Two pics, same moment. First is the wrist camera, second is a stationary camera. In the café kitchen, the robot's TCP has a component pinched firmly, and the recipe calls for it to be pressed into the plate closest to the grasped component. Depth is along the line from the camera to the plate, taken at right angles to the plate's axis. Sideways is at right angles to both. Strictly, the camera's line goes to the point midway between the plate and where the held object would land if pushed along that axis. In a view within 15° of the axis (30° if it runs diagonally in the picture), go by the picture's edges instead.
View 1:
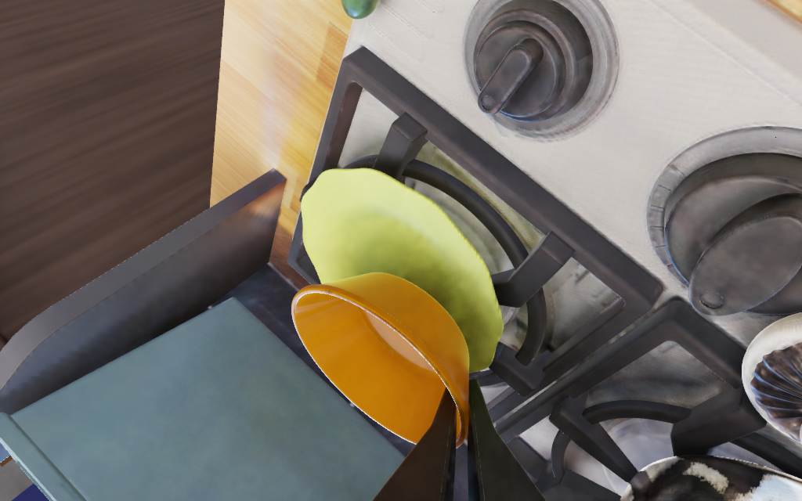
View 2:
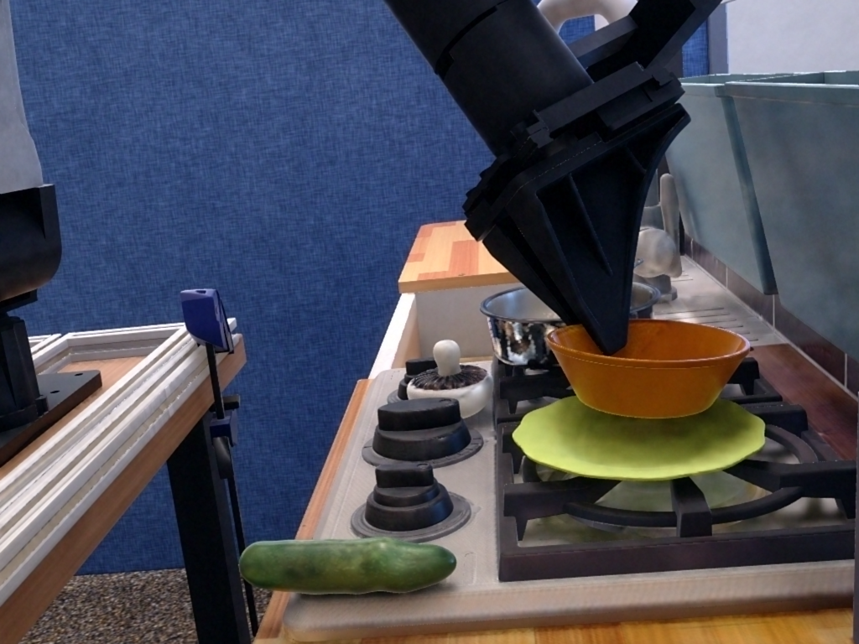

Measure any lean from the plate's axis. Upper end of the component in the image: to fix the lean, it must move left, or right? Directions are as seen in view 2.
left
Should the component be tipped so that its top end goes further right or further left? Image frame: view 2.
left
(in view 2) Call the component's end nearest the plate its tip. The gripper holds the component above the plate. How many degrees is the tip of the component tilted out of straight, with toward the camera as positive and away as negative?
+4°
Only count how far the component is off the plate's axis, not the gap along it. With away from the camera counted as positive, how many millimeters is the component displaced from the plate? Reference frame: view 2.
18.2 mm
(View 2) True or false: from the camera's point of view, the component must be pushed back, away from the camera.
False
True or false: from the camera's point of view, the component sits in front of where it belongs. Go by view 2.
False
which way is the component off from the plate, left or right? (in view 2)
left
